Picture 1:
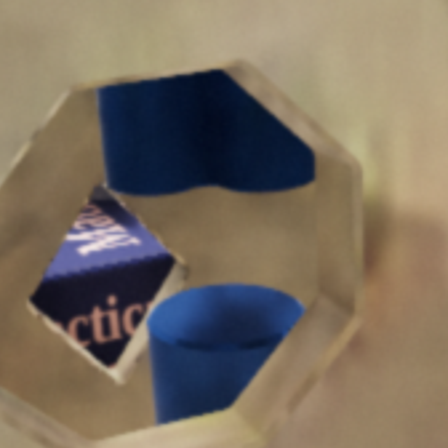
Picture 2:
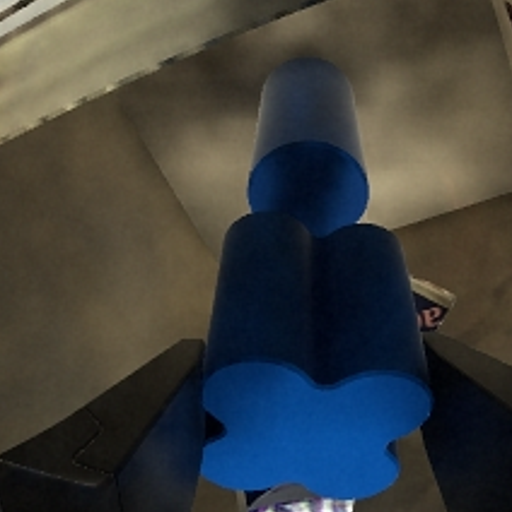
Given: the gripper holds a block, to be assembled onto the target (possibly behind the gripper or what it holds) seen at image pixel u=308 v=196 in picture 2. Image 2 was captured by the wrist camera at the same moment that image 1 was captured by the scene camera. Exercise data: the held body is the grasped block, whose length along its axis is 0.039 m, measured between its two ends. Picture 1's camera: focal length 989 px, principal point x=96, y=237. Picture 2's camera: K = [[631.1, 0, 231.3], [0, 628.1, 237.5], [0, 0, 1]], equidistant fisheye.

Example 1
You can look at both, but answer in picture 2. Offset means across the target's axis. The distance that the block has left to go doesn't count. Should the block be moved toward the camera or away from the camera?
toward the camera

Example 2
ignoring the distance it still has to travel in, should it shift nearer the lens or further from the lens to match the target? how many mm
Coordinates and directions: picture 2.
nearer the lens, 5.9 mm

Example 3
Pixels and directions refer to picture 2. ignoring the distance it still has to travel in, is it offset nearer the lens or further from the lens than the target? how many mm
further from the lens, 5.9 mm

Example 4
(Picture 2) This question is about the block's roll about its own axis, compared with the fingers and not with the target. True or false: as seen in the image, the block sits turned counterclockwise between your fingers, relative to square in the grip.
False

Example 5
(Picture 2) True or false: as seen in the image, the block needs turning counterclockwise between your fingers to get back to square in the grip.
True

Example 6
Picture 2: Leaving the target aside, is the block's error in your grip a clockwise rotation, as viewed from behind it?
Yes
